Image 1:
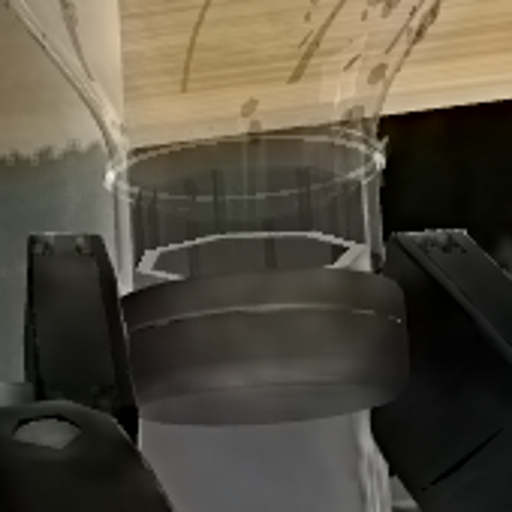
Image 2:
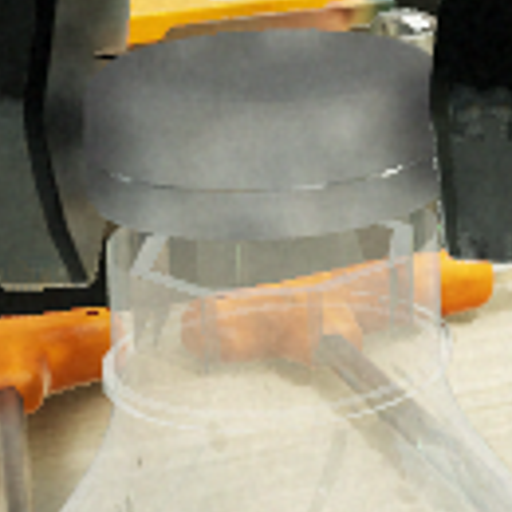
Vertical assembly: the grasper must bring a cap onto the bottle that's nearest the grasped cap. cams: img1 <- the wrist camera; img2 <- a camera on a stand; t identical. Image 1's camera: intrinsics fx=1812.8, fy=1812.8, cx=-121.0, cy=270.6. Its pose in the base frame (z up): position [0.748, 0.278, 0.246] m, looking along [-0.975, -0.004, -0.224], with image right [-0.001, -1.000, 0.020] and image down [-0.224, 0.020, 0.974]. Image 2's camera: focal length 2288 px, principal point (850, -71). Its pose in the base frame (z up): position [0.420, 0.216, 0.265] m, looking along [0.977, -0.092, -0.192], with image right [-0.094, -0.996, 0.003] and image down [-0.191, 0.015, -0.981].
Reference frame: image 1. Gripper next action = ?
It's lined up and straight, so slide it straight on.
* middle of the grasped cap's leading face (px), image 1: (251, 301)
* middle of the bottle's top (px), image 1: (248, 259)
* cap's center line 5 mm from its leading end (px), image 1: (256, 355)
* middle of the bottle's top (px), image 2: (275, 248)
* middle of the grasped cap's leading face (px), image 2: (272, 187)
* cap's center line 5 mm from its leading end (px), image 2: (270, 122)
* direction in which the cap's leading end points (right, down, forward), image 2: [-0.01, 0.98, 0.18]
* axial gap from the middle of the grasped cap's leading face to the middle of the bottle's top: 4.3 mm
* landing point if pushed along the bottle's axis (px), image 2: (275, 241)
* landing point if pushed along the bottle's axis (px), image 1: (248, 255)
